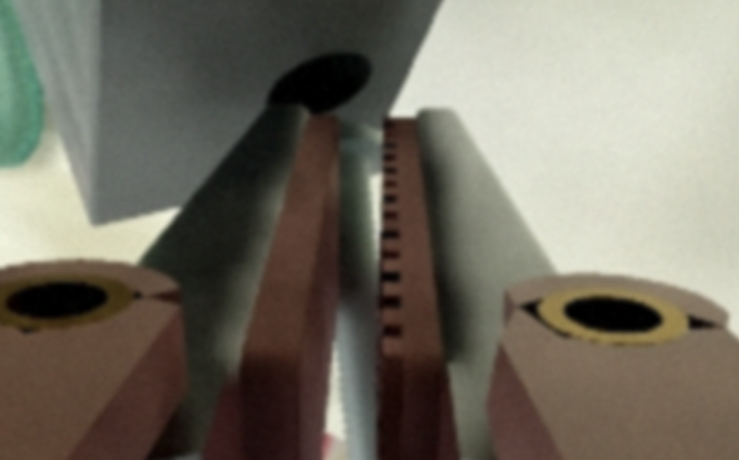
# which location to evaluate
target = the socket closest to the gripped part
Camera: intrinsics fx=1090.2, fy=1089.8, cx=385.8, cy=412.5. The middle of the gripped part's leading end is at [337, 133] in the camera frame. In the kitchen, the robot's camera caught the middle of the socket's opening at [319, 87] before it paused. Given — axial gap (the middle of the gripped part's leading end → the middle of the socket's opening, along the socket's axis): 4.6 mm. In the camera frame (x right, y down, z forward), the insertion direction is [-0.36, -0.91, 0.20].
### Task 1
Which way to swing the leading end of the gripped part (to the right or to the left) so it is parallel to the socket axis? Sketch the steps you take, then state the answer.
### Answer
Leading end at [337, 133]
30 mm back along its center line: [369, 403]
If it were straight, that would be at [441, 385]
The difference has a component of 73.6 px to the left
At about 9.77 px/mm, that's 73.6 / 9.77 = 7.5 mm
Its back end leans asin(7.5 / 30) = 14° that way, so its leading end points to the right
Answer: Left
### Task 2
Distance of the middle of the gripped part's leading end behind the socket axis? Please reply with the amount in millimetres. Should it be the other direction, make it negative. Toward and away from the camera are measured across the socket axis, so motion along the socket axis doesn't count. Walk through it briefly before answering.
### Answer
Leading end at [337, 133], socket at [319, 87]
Gap along the axis ≈ 4.6 mm
Pushed straight in, it lands at [322, 97]
Its miss has a component of 10.8 px away from the viewer
Scale that way ≈ 4.52 px/mm
Offset = 10.8 / 4.52 = 2.4 mm
Answer: 2.4
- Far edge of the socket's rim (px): [329, 111]
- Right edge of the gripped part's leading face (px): [383, 125]
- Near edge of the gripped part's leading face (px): [329, 112]
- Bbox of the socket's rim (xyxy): [266, 52, 371, 119]
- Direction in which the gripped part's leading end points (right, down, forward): [-0.12, -0.97, 0.20]
